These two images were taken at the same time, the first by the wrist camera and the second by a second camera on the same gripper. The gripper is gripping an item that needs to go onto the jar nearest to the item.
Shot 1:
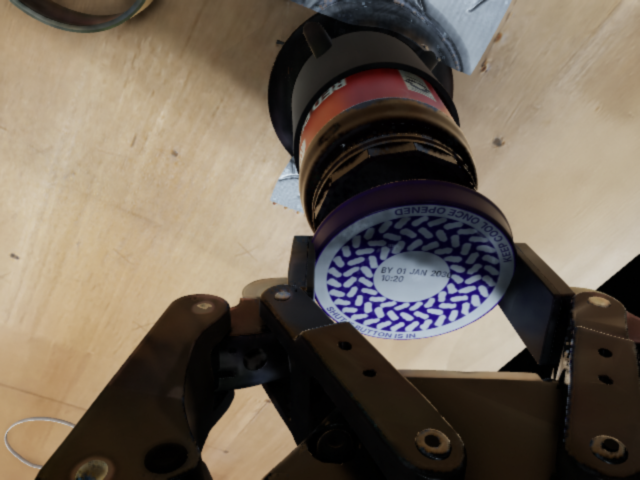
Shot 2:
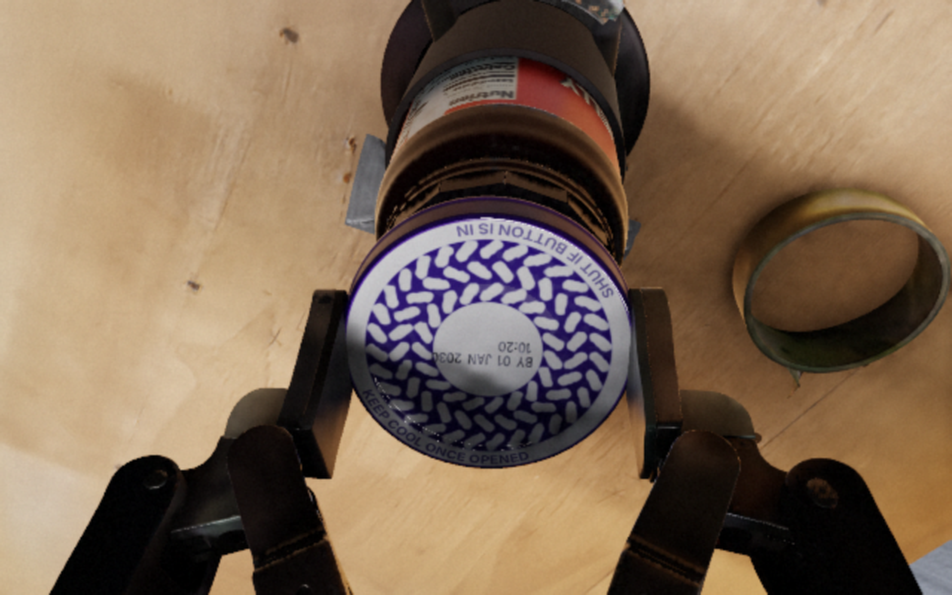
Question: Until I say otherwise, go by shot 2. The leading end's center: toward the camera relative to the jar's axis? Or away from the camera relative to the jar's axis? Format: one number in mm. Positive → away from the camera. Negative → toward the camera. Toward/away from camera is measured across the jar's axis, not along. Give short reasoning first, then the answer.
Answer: Shot 2: leading end at (488, 332), jar at (495, 289)
Shot 1: leading end at (408, 259), jar at (398, 226)
Let g be the gap along the axis, d the offset away from shot 2's camera, and s the offset to the right in shot 2
s ≈ -0.7 mm
In shot 2 it looks 9.9 mm out along the axis: 0.58 g + 0.82 d = 9.9
In shot 1 it looks 11.2 mm out along the axis: 0.57 g - 0.75 d - 0.34 s = 11.2
Solving: g = 18.2 mm, d = -0.8 mm
Answer: -0.8

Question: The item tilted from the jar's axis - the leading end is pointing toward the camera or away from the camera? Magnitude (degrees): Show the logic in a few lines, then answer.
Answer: If it were straight, the item would be seen about 39° from end-on
It's seen about 29° from end-on
Its tail end leans 39 - 29 = 10° toward the camera, so its leading end points away from the camera
Answer: 10° away
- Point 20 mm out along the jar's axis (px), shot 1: (407, 260)
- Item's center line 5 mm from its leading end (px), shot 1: (410, 270)
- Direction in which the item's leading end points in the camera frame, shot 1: [0.01, -0.69, 0.72]
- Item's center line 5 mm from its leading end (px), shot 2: (488, 343)
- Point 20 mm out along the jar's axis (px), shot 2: (491, 339)
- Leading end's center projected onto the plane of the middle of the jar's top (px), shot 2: (492, 286)
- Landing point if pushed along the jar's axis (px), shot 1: (399, 228)
